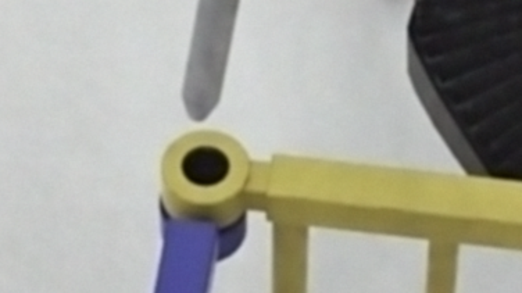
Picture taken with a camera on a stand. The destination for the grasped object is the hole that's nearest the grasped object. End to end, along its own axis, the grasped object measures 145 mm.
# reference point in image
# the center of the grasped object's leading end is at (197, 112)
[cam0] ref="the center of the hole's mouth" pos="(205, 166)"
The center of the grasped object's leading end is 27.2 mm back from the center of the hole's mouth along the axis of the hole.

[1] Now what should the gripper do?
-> Tilt the grasped object's top 6.3° to the left, pivoting on its lower end. Shift the grasped object 1 mm to the right and 8 mm further from the camera. Then guide it straight in.
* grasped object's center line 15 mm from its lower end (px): (208, 57)
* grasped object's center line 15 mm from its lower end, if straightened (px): (196, 56)
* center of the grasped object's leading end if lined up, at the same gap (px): (204, 67)
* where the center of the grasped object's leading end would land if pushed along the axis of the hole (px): (199, 210)
